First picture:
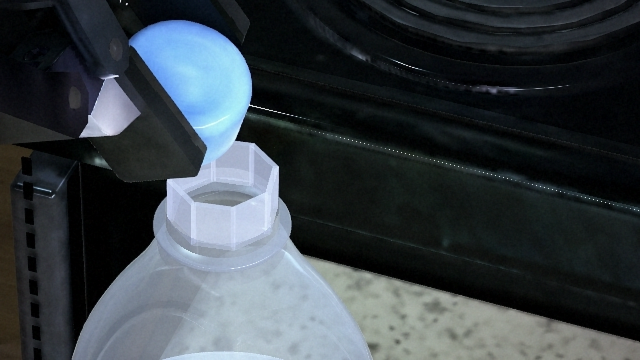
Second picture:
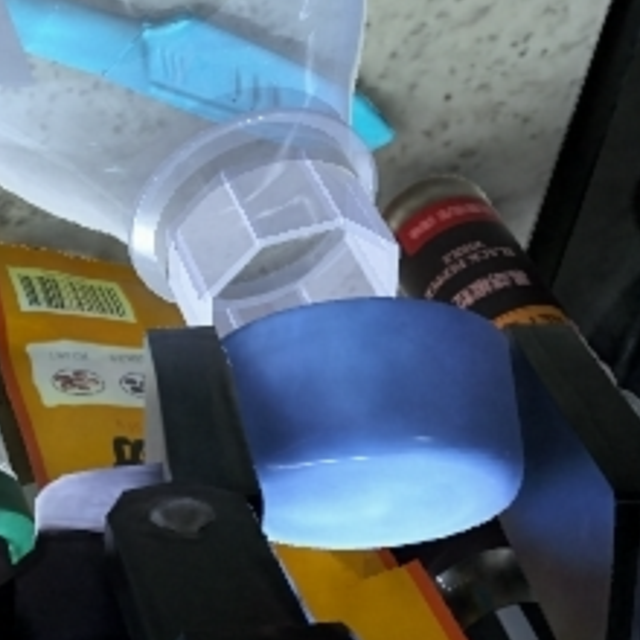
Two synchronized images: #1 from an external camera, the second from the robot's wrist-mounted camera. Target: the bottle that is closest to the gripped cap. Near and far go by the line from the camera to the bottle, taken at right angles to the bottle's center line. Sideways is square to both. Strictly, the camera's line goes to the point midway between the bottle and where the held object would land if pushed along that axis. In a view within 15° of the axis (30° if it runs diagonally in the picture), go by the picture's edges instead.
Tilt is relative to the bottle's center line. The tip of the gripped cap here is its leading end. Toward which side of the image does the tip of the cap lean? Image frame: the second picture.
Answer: Right

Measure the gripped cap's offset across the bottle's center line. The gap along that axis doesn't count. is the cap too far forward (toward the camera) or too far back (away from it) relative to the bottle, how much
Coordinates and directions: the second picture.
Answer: too far forward, 11.4 mm

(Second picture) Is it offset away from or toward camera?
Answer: Toward

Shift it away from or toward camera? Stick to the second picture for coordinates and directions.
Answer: Away

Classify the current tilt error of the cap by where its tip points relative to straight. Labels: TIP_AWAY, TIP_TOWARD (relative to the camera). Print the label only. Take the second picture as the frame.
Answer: TIP_TOWARD

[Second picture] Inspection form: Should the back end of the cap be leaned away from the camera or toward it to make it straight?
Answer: The back end should be leaned 11° toward the camera.
